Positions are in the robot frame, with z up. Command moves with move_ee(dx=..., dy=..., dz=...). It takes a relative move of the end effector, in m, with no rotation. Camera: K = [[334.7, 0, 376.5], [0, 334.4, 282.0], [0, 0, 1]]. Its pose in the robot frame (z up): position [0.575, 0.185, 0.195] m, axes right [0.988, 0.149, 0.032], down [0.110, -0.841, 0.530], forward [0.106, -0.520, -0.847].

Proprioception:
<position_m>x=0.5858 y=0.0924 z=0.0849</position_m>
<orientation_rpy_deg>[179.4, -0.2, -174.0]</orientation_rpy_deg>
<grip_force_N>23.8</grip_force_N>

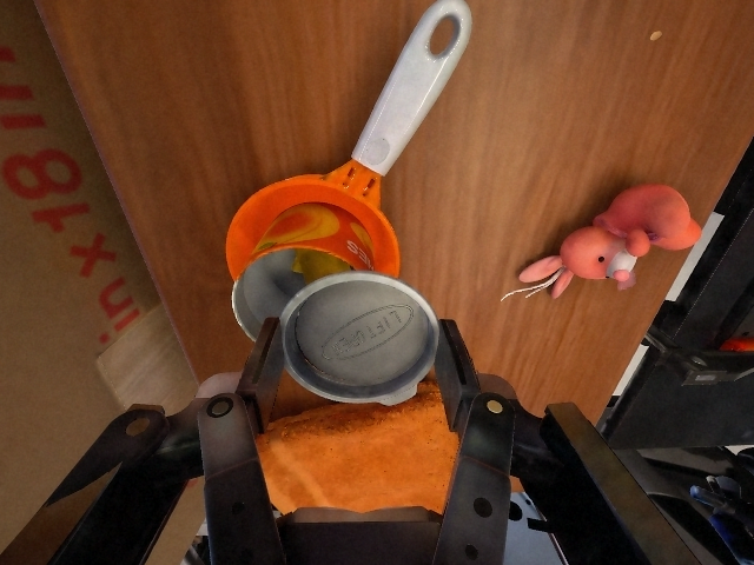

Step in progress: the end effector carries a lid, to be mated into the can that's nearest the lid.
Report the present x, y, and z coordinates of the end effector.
x=0.5858 y=0.0924 z=0.0849
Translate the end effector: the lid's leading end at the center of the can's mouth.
move_ee(dx=-0.0246, dy=-0.0001, dz=-0.0115)
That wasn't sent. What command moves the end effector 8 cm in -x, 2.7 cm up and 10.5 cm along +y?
move_ee(dx=-0.0800, dy=0.1050, dz=0.0270)
